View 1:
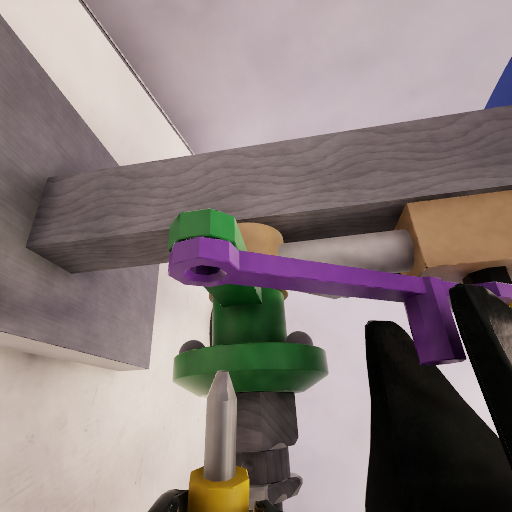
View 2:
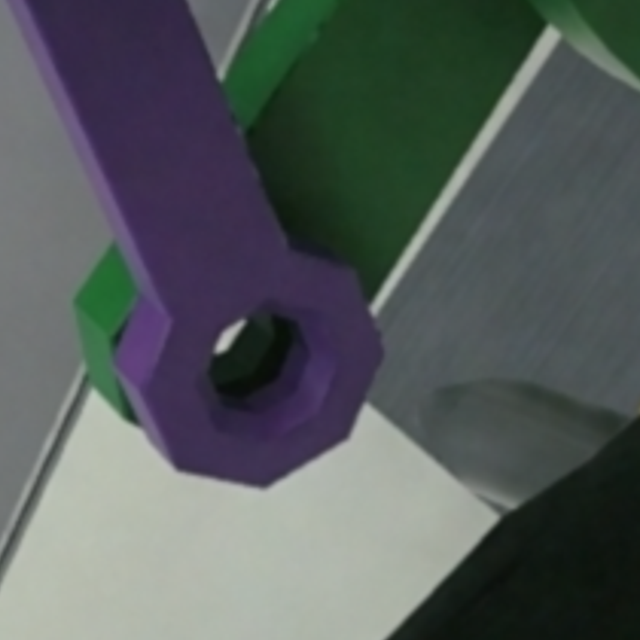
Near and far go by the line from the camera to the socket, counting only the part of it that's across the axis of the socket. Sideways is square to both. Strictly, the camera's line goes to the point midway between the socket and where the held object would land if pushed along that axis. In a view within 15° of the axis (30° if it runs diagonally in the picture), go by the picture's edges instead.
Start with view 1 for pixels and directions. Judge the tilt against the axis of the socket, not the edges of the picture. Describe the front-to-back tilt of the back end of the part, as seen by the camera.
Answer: Leaning away from the camera
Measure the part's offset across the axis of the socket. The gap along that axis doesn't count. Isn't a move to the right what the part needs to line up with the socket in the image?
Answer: No
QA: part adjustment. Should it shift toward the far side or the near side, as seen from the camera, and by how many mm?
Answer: Near side, 4 mm
